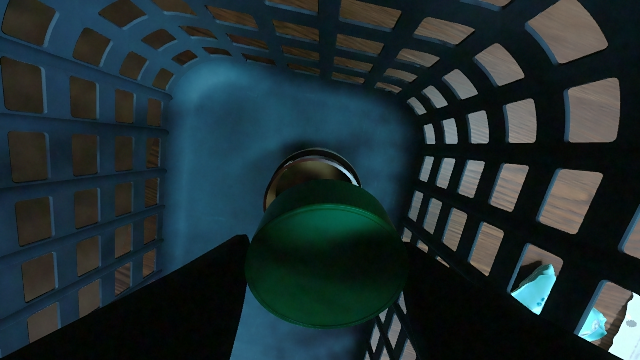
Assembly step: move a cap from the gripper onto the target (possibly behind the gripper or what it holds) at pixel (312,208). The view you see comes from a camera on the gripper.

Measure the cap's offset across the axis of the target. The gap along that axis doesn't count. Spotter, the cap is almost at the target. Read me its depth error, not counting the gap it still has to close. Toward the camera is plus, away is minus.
-10.9 mm

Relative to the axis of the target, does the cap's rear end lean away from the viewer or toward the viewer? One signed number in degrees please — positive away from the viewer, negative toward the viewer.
10

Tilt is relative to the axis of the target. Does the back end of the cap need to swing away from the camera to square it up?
No

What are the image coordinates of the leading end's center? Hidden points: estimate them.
x=325, y=239

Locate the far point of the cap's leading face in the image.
x=319, y=287

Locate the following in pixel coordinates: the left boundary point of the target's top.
x=262, y=203

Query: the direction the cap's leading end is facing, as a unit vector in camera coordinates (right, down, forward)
[0.00, -0.36, 0.93]

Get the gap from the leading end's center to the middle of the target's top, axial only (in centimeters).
1.60 cm

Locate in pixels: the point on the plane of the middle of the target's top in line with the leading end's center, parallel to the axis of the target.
x=325, y=226
